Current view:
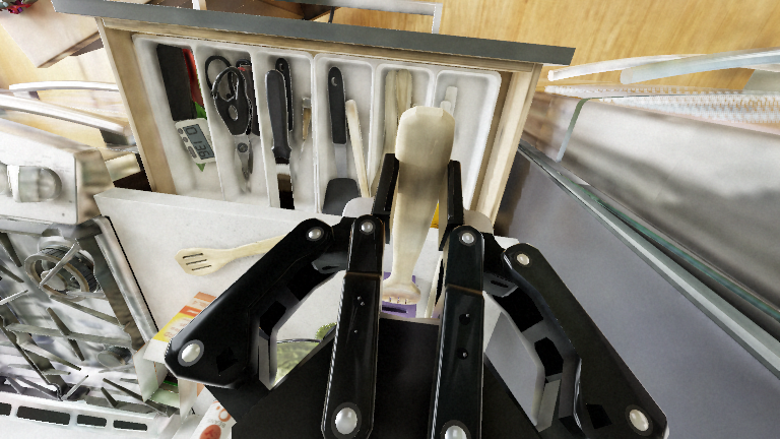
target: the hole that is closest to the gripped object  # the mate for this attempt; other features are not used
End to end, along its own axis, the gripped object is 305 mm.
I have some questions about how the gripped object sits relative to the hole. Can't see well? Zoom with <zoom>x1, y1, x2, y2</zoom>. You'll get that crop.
<zoom>360, 270, 470, 380</zoom>
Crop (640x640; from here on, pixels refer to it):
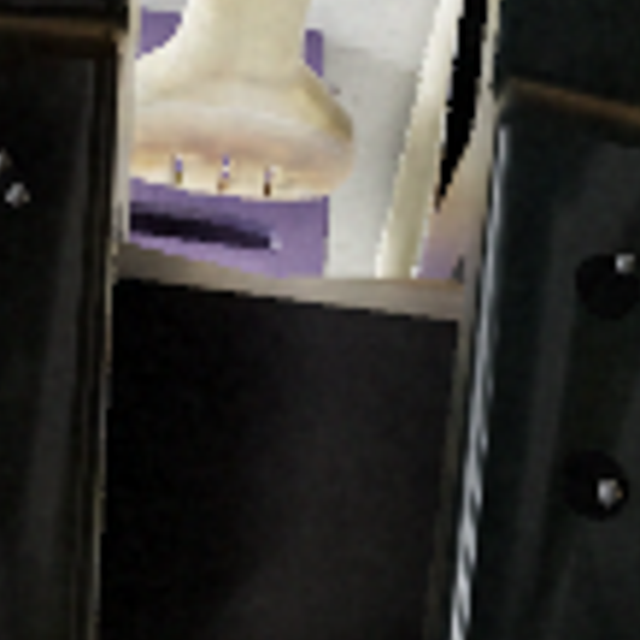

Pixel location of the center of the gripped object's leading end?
(222, 188)

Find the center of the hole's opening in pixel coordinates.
(176, 221)

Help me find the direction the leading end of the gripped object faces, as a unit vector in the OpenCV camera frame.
[-0.02, 0.49, 0.87]

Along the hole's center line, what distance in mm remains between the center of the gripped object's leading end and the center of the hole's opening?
Can't tell exactly when looking along the axis: roughly 0 to 25 mm. A look from the side would settle it.

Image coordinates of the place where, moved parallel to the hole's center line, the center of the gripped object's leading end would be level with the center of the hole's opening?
(220, 196)

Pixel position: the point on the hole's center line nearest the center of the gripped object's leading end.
(177, 213)

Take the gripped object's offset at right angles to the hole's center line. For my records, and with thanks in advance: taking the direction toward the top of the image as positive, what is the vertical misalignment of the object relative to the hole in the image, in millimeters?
+5.8 mm

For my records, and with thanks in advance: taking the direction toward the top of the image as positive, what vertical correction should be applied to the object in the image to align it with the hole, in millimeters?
-5.8 mm
